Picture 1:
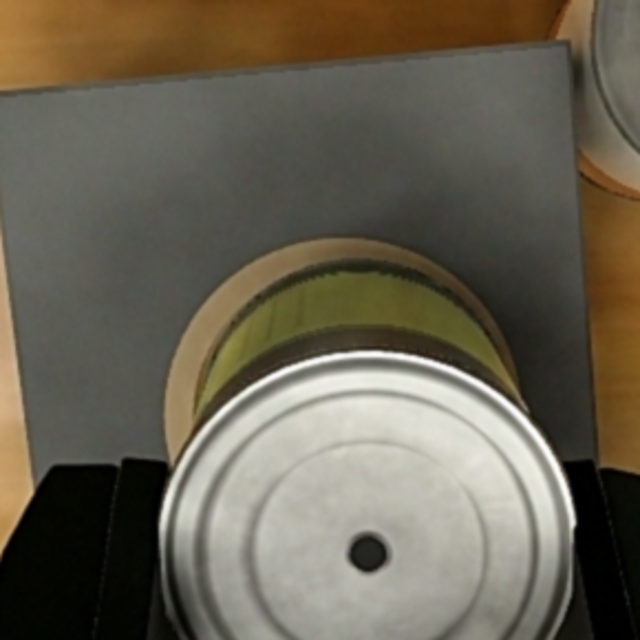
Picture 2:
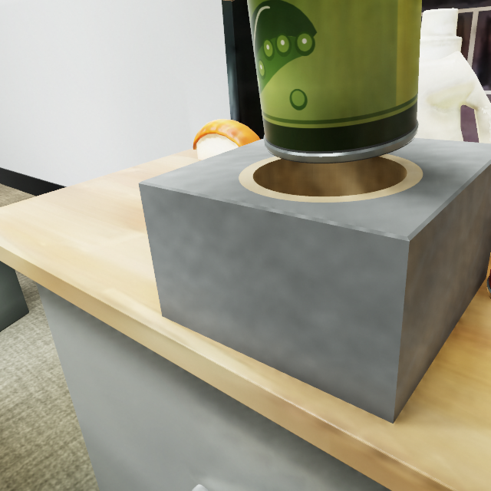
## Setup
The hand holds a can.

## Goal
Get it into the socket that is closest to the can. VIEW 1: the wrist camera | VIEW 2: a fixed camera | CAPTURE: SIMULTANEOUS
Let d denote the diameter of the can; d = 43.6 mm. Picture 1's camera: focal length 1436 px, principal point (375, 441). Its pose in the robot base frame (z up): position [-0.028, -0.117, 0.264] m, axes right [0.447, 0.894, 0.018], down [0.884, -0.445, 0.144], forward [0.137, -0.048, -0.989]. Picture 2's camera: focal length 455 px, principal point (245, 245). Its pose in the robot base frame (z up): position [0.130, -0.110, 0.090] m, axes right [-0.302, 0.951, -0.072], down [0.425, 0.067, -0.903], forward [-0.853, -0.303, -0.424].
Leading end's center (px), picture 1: (356, 409)
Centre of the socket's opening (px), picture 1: (343, 418)
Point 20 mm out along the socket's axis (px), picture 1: (343, 437)
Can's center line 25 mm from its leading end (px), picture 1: (360, 458)
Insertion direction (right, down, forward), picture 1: [-0.02, -0.14, 0.99]
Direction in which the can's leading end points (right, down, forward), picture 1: [-0.03, -0.27, 0.96]
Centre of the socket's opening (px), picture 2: (327, 171)
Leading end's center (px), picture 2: (338, 135)
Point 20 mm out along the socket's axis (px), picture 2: (328, 102)
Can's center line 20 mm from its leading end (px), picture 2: (335, 62)
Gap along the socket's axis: 10.6 mm
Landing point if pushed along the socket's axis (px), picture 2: (338, 170)
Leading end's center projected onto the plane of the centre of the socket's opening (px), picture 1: (356, 400)
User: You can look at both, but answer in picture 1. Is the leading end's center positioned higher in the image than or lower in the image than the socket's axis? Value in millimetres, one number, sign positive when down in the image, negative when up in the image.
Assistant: -2.6
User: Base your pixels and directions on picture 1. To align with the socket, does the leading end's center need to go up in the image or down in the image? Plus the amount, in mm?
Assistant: 2.6 mm down
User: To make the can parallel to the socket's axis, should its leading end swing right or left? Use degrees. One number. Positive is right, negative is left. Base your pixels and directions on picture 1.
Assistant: 1
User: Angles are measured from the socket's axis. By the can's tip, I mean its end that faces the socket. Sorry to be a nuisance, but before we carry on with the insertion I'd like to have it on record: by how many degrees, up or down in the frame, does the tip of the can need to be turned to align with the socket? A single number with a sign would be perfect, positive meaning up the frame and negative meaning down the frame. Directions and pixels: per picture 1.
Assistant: -7°
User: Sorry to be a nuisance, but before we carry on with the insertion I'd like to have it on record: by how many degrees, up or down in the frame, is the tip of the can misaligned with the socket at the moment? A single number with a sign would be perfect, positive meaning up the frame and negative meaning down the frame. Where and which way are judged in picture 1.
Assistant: +7°
